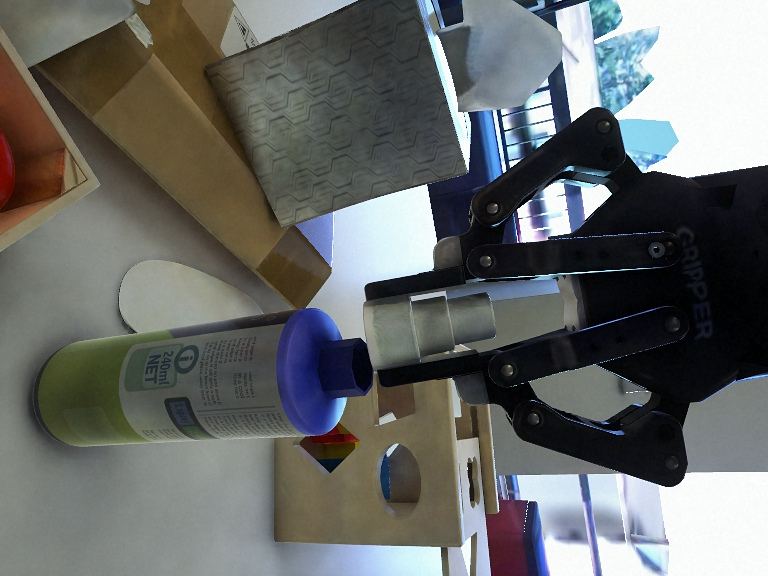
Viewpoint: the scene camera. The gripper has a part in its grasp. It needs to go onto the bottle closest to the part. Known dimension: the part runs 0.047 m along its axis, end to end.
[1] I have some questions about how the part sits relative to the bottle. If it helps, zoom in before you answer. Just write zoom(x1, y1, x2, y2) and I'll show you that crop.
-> zoom(280, 200, 550, 470)
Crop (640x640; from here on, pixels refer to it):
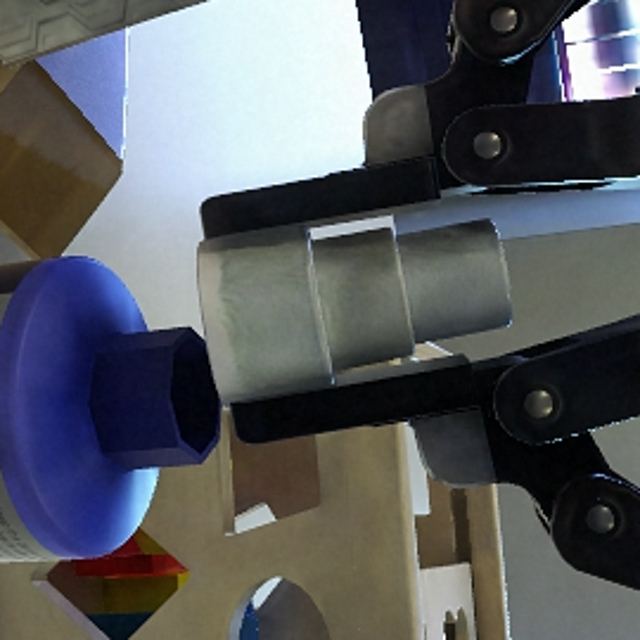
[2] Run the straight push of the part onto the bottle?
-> No. Swing the part's rear end 3.2° toward the bottom of the picture and 15.7° nearer to the camera, pivoting on its leading end. Move the part 10.9 mm toward the bottom of the picture and 2.3 mm further from the camera. Then push it straight on.
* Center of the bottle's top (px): [196, 395]
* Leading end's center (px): [213, 325]
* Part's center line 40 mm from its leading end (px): [459, 283]
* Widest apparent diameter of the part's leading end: 170 px
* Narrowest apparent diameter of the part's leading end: 21 px
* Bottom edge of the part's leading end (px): [226, 410]
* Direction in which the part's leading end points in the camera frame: [-0.98, 0.17, 0.08]
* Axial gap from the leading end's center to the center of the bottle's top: 5.2 mm
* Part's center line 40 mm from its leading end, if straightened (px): [457, 295]
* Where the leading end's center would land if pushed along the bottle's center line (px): [183, 328]
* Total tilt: 16.0°
